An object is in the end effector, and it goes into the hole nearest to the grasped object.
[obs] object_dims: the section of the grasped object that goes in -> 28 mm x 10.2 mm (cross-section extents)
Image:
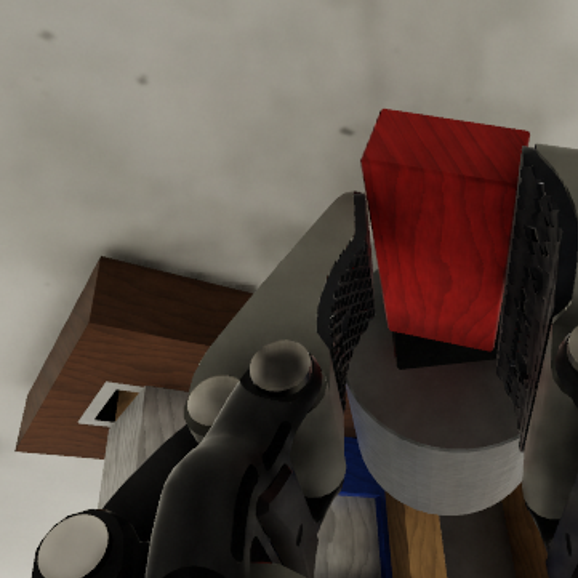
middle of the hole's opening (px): (455, 336)
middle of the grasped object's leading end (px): (441, 333)
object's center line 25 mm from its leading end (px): (442, 280)
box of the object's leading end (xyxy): [389, 316, 494, 352]
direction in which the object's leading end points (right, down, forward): [0.02, 0.56, 0.83]
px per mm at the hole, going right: 3.8
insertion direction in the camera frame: [0.00, 0.55, 0.83]
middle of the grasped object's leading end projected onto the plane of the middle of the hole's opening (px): (441, 337)
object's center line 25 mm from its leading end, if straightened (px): (444, 281)
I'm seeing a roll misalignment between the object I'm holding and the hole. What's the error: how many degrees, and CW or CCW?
20.8° CW
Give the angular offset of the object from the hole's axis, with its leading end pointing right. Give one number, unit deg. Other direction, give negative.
1.0
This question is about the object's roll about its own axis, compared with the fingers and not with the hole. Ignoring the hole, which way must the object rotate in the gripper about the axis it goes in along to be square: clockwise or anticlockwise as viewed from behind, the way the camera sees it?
anticlockwise
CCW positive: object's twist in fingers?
-11.9°
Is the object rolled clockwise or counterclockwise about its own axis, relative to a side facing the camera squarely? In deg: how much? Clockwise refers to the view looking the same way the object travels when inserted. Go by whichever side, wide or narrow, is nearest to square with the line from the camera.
11.5 degrees clockwise
